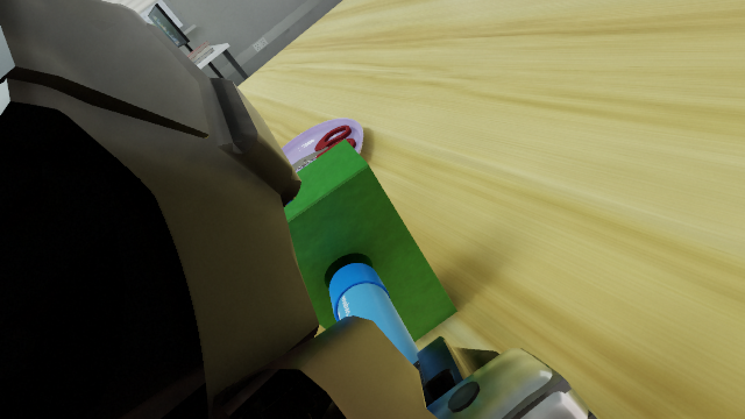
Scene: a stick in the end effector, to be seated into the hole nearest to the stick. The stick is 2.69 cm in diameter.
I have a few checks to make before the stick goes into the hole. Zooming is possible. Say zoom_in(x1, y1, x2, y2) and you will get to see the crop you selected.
zoom_in(260, 200, 420, 360)
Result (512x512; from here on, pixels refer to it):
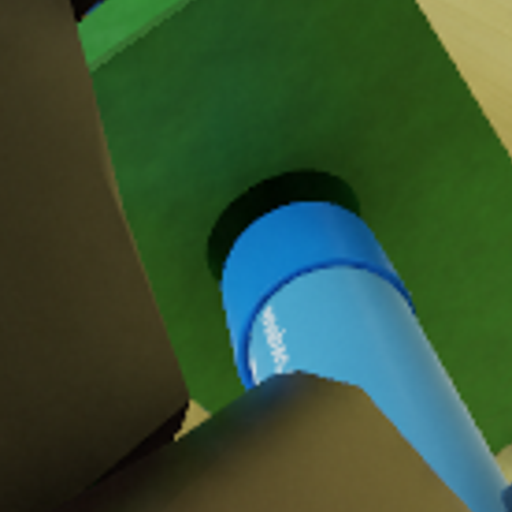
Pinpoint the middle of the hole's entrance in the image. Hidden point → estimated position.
x=285, y=235
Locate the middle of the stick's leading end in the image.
x=302, y=275
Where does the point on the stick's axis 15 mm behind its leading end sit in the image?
x=321, y=323
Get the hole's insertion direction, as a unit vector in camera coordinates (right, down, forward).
[-0.37, -0.50, 0.78]
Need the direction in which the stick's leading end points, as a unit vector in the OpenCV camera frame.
[-0.24, -0.25, 0.94]
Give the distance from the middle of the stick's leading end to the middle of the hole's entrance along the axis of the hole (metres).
0.0122 m
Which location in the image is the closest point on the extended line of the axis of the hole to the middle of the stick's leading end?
x=308, y=284
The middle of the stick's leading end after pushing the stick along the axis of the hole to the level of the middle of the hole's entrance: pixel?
x=279, y=226
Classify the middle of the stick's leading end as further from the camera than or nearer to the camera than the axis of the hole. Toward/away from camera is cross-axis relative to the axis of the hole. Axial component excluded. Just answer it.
nearer
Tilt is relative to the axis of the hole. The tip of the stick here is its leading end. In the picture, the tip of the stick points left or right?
right
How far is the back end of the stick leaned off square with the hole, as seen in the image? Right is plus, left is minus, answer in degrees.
-2.0°
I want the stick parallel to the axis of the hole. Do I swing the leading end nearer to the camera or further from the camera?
nearer
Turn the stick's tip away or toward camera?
toward
